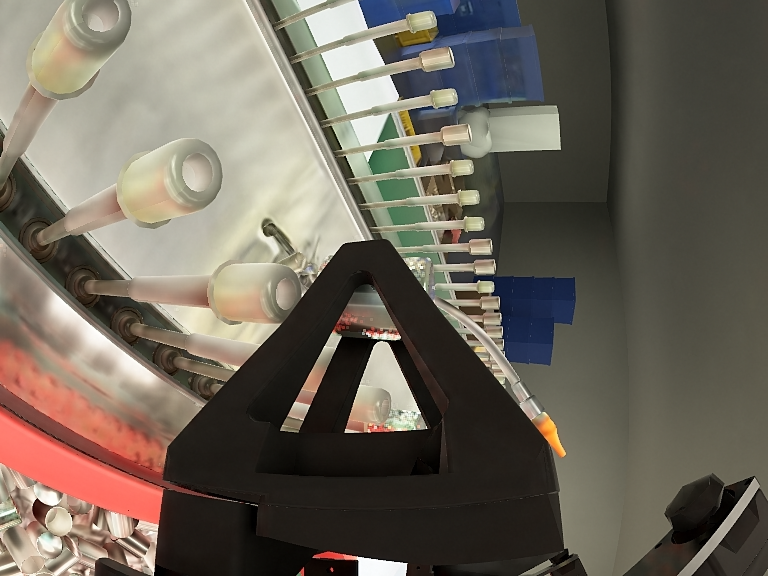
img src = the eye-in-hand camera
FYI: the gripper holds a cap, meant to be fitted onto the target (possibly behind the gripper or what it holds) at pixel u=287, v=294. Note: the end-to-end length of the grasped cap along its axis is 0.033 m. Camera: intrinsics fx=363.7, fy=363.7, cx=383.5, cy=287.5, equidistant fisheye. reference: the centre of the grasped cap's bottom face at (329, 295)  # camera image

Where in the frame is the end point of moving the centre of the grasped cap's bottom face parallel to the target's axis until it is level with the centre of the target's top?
(297, 293)
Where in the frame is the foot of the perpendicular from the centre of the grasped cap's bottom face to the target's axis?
(320, 296)
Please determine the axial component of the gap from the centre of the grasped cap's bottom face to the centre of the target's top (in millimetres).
13.3 mm
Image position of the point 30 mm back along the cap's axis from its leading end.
(423, 299)
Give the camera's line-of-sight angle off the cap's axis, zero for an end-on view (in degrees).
70°
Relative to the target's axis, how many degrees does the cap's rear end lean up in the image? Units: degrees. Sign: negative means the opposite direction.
0
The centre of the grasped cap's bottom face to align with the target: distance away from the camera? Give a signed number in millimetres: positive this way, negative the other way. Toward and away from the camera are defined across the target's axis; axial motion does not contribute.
-5.5
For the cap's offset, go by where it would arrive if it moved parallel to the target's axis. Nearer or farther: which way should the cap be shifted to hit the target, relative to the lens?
Nearer
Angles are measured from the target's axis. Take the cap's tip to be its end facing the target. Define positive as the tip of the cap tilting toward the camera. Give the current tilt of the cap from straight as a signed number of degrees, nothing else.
13
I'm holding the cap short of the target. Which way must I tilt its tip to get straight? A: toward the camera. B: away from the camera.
B
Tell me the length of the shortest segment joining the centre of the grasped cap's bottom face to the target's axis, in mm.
5.5 mm
